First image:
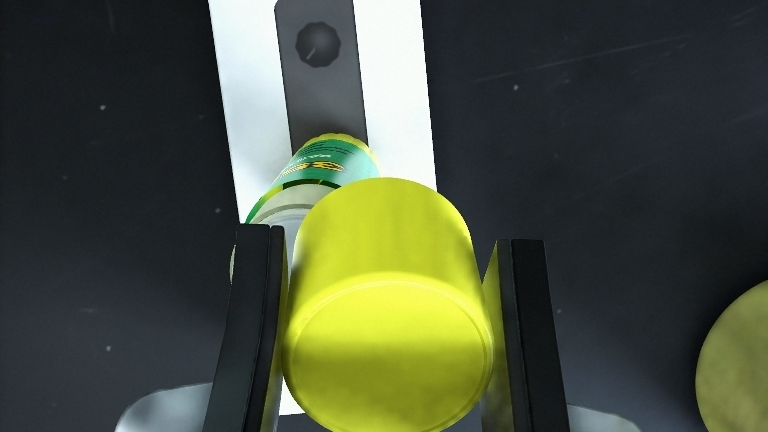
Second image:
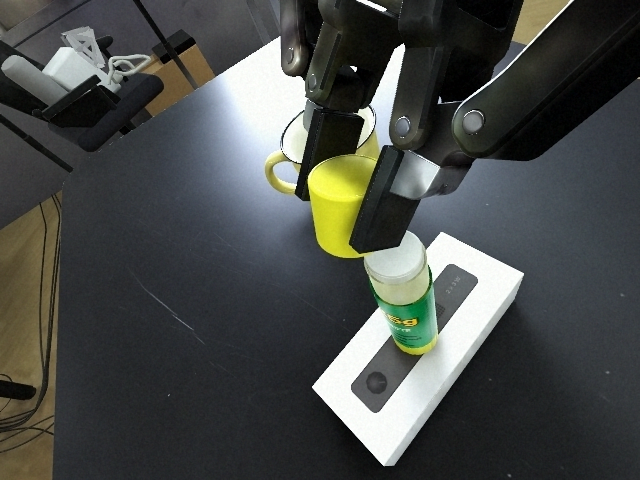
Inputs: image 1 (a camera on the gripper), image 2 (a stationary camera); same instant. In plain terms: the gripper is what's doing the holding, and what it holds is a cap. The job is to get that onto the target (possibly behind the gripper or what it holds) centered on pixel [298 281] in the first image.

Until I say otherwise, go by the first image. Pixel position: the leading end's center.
(383, 257)

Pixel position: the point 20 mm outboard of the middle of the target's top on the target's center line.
(284, 318)

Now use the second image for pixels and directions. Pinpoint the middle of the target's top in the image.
(392, 251)

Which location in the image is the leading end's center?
(351, 232)

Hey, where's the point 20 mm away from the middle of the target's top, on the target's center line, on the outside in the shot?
(385, 224)

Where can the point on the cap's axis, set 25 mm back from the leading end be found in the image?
(348, 183)

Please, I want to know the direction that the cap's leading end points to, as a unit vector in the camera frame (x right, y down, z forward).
[0.12, 0.71, 0.69]

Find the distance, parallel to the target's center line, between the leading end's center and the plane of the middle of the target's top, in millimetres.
9.0 mm

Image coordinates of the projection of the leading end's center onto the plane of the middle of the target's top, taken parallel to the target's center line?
(356, 243)

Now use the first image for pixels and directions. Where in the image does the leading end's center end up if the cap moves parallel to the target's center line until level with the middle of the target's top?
(383, 244)

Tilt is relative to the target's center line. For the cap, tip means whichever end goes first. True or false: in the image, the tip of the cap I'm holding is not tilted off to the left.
False

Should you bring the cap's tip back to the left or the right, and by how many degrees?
The right, 5.0°

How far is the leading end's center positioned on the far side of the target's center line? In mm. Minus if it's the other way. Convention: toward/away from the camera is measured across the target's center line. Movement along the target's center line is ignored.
-10.1

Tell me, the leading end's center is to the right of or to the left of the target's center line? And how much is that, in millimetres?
right, 13.8 mm

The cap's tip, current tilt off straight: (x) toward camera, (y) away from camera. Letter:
x

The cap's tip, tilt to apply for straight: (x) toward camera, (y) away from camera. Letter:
y
